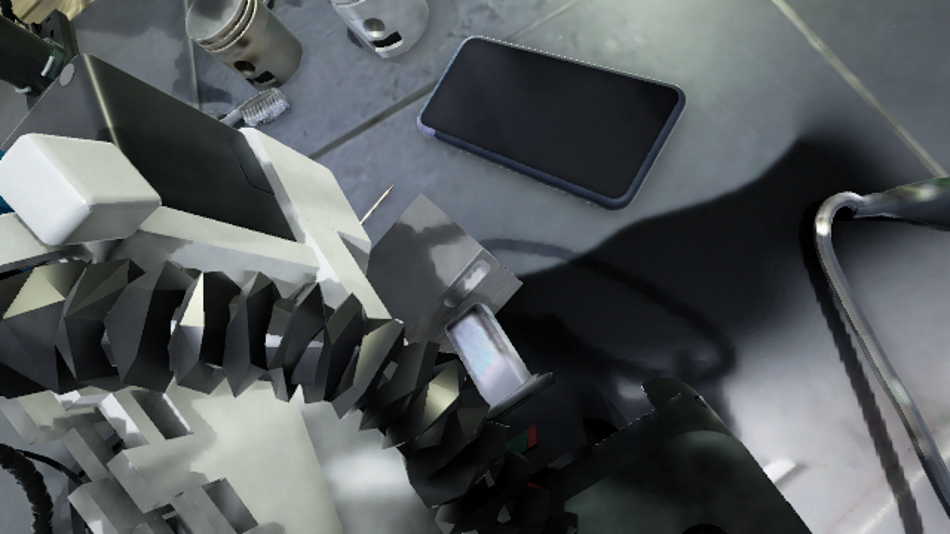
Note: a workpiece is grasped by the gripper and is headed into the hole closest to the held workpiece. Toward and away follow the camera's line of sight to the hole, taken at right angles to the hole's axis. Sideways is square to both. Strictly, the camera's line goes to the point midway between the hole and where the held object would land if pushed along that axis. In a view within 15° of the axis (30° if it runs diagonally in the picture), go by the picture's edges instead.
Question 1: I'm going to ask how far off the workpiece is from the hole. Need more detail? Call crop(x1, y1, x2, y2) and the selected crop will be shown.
crop(370, 230, 550, 410)
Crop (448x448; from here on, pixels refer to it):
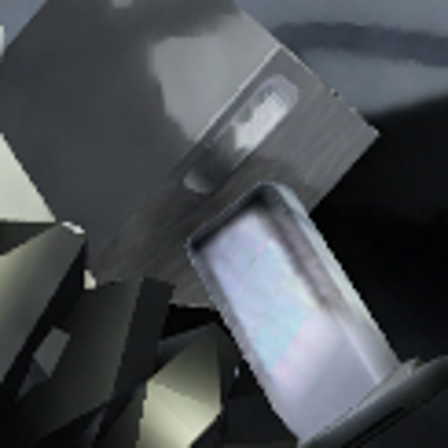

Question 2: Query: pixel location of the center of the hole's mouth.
(238, 140)

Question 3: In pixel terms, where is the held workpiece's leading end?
(233, 210)

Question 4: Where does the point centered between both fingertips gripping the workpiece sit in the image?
(371, 436)

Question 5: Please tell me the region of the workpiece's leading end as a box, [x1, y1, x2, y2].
[183, 176, 282, 242]

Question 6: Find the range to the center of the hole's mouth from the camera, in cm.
17.5 cm

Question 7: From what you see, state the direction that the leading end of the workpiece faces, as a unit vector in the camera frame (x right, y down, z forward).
[-0.50, -0.78, 0.38]

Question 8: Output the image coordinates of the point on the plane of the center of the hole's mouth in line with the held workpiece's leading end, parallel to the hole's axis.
(196, 172)

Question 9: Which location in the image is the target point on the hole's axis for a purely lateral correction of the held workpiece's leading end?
(275, 176)

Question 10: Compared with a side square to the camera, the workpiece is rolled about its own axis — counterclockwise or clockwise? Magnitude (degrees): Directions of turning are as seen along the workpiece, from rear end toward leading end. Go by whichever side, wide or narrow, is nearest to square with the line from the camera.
17° counterclockwise

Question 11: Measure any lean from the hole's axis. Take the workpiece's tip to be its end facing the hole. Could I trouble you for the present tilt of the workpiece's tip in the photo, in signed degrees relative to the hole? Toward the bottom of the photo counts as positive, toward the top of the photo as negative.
-13°

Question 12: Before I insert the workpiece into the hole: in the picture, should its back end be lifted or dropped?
Lifted

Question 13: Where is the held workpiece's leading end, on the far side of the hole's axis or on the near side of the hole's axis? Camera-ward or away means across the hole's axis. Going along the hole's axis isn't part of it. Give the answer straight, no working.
near side

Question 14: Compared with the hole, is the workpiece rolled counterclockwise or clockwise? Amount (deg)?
3° counterclockwise

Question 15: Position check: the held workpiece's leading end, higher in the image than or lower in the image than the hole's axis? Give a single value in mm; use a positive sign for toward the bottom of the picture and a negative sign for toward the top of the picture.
9.1

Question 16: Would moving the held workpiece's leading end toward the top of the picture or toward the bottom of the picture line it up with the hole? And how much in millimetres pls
9.1 mm up

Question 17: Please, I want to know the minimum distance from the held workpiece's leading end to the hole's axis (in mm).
9.7
